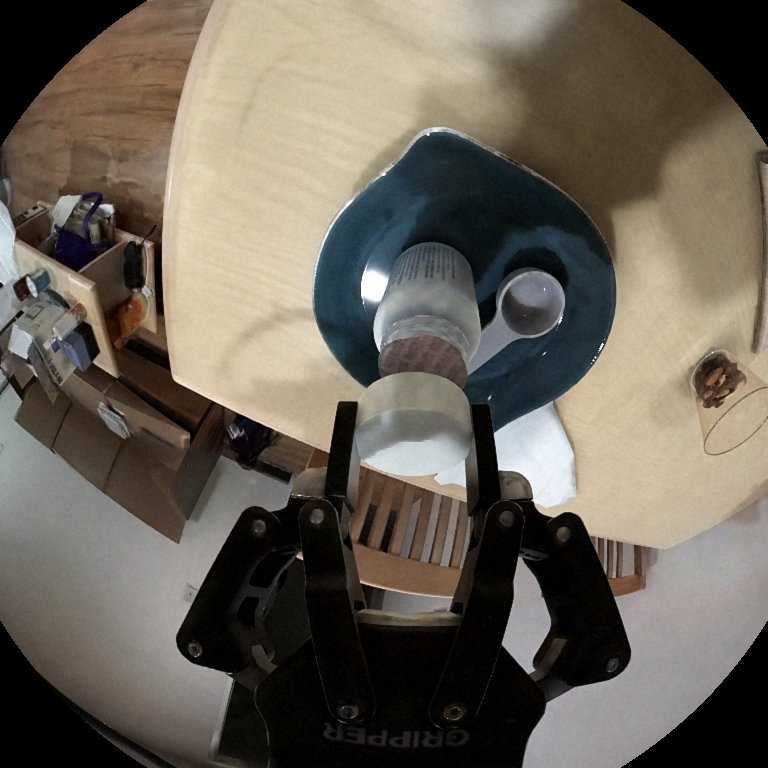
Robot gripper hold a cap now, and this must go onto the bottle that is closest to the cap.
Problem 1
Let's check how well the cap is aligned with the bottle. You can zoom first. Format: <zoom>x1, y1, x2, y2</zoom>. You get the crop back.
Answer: <zoom>340, 280, 500, 440</zoom>
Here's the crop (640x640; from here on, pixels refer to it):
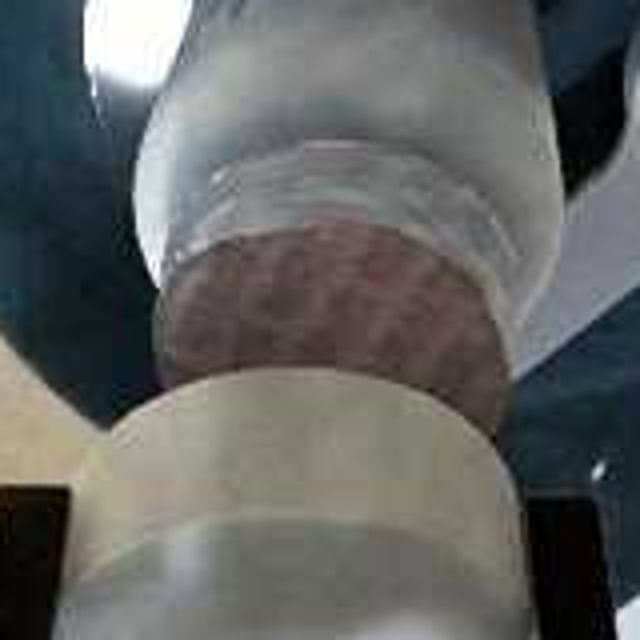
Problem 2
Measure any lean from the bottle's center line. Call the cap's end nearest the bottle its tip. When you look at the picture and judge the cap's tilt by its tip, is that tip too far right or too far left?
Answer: The tip is too far left.
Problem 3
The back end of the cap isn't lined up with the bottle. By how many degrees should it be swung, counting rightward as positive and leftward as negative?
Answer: -6°
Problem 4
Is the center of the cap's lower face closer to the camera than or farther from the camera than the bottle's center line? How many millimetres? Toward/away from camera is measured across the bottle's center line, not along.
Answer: farther, 9 mm
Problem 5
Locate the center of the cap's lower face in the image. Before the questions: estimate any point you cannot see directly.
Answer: (294, 530)
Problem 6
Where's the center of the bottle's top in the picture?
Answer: (333, 368)
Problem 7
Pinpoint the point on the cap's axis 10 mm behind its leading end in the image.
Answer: (292, 612)
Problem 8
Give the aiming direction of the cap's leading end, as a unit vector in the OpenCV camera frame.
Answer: [0.07, -0.70, 0.71]
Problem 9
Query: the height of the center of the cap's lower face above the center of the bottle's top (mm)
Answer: 14 mm
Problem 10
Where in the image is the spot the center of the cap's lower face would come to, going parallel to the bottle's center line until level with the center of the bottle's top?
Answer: (307, 431)
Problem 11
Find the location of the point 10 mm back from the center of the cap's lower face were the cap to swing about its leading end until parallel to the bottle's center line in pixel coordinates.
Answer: (282, 611)
